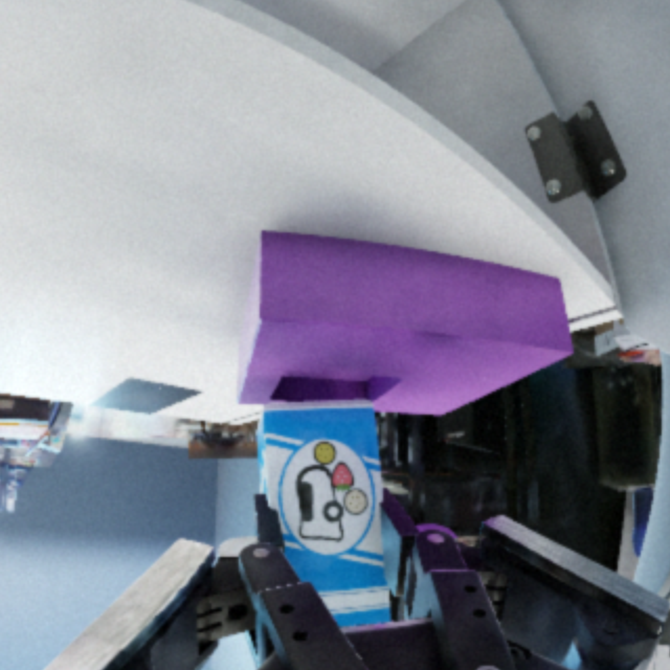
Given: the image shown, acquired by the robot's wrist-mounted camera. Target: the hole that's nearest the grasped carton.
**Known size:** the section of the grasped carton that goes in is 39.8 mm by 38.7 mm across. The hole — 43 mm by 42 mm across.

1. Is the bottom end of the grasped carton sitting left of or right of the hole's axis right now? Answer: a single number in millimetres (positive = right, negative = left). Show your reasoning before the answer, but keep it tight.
Leading end at (310, 413), hole at (332, 389)
Gap along the axis ≈ 8.6 mm
Pushed straight in, it lands at (310, 391)
Its miss has a component of 22.1 px left
Scale that way ≈ 2.68 px/mm
Offset = 22.1 / 2.68 = 8.2 mm
Answer: -8.2
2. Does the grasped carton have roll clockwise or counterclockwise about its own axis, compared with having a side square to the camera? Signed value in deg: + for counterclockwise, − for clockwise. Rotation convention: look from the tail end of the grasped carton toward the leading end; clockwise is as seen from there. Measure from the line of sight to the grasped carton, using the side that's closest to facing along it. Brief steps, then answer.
Across its leading end, its midline runs from (259, 416) to (359, 411)
Square to the camera, that would run from (259, 418) to (360, 409)
So it's rolled about 11° clockwise
Answer: -11
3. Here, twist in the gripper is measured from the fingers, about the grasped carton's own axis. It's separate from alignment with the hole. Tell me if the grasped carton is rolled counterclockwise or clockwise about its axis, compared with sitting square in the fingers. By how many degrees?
clockwise, 1°
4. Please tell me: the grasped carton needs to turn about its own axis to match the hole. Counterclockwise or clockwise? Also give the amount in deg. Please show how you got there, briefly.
Across its leading end, its midline runs from (259, 416) to (359, 411)
Matched to the hole, that would run from (259, 415) to (358, 411)
So it's rolled about 2° counterclockwise
Answer: clockwise, 2°
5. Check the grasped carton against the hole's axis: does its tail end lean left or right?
right
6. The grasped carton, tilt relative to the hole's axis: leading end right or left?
left
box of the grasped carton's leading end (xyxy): [256, 397, 373, 427]
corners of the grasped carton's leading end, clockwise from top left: (263, 402), (373, 397), (347, 422), (256, 427)
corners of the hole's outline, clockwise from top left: (285, 369), (407, 378), (367, 405), (269, 400)
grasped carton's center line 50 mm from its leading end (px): (320, 549)
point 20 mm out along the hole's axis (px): (332, 443)
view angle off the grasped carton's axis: 77°
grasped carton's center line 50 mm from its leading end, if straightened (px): (307, 550)
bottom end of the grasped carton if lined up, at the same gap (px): (332, 412)
